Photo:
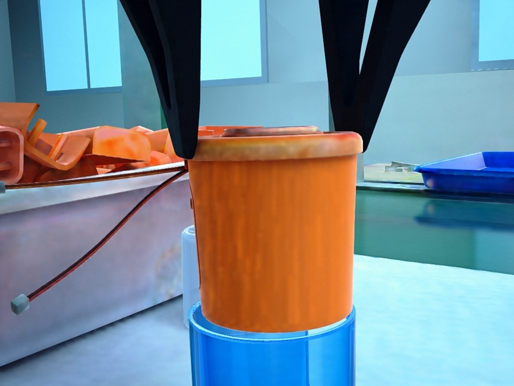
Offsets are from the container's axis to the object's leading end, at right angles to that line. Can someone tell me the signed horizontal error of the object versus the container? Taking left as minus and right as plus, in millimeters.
+1.8 mm
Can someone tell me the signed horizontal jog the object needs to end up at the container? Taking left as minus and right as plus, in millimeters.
-1.8 mm
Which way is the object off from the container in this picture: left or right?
right
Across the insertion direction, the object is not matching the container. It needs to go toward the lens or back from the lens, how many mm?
Back from the lens, 3.9 mm.
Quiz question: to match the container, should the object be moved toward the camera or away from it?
Away from it
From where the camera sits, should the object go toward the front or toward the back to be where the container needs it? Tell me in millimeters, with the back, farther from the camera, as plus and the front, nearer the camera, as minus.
+3.9 mm
